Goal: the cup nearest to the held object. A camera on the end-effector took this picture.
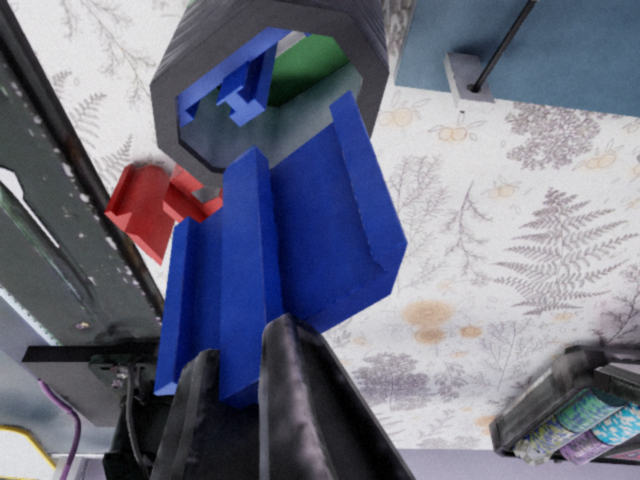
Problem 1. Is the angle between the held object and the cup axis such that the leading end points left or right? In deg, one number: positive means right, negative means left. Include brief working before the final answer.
Leading end at (260, 170)
50 mm back along its center line: (270, 297)
If it were straight, that would be at (237, 308)
The difference has a component of 29.5 px right
At about 4.24 px/mm, that's 29.5 / 4.24 = 7.0 mm
Its back end leans asin(7.0 / 50) = 8° that way, so its leading end points left
=> -8
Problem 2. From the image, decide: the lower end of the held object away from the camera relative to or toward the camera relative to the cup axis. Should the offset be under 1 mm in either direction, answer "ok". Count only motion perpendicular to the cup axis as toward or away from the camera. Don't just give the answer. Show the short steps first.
Leading end at (260, 170), cup at (264, 113)
Gap along the axis ≈ 46.1 mm
Pushed straight in, it lands at (274, 88)
Its miss has a component of 27.0 px toward the camera
Scale that way ≈ 2.27 px/mm
Offset = 27.0 / 2.27 = 11.9 mm
=> toward
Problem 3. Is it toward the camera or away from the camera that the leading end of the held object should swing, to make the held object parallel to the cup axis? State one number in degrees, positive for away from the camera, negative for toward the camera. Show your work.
Leading end at (260, 170)
50 mm back along its center line: (270, 297)
If it were straight, that would be at (237, 308)
The difference has a component of 12.9 px toward the camera
At about 2.31 px/mm, that's 12.9 / 2.31 = 5.6 mm
Its back end leans asin(5.6 / 50) = 6° that way, so its leading end points away from the camera
=> -6
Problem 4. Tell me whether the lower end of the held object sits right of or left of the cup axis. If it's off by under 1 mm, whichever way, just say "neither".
right
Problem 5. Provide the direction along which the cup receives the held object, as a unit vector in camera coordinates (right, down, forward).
[0.03, -0.76, 0.65]
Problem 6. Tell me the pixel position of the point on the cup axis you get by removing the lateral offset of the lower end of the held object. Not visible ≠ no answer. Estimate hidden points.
(249, 196)
